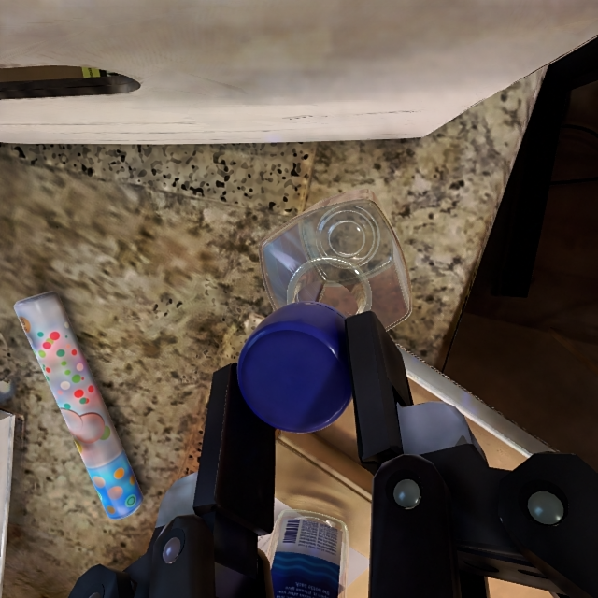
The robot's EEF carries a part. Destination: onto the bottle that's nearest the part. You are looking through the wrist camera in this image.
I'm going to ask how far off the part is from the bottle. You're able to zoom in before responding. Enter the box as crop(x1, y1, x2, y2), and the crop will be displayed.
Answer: crop(220, 250, 400, 430)
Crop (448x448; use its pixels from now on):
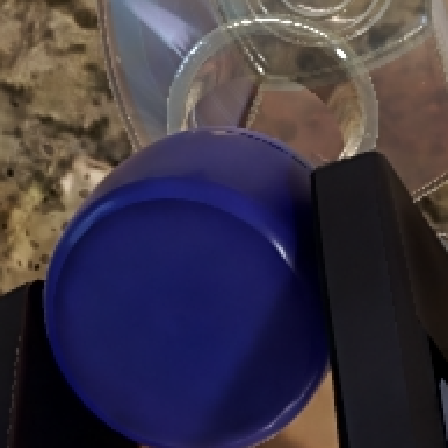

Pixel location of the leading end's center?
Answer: [226, 250]

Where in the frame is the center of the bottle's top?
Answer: [259, 157]

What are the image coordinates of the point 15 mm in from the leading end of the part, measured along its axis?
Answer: [195, 299]

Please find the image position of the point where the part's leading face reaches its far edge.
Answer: [191, 362]

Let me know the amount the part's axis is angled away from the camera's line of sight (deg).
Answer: 23 degrees

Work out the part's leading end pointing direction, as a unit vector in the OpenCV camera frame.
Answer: [0.24, -0.22, 0.95]

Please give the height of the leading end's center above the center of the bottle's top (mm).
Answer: 23.2 mm

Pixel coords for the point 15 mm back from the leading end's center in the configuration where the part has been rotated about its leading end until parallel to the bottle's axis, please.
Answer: [207, 309]

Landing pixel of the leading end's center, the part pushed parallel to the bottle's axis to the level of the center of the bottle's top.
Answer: [247, 182]

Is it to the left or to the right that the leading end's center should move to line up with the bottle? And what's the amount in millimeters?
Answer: right, 0.6 mm

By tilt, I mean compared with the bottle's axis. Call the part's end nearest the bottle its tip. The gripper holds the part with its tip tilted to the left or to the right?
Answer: The tip is tilted to the right.

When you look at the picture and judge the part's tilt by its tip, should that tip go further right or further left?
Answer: The tip should go further left.

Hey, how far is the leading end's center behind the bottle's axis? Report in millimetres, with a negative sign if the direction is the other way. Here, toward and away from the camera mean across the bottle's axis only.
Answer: +3.9

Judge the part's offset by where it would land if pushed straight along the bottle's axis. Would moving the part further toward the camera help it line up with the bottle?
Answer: Yes
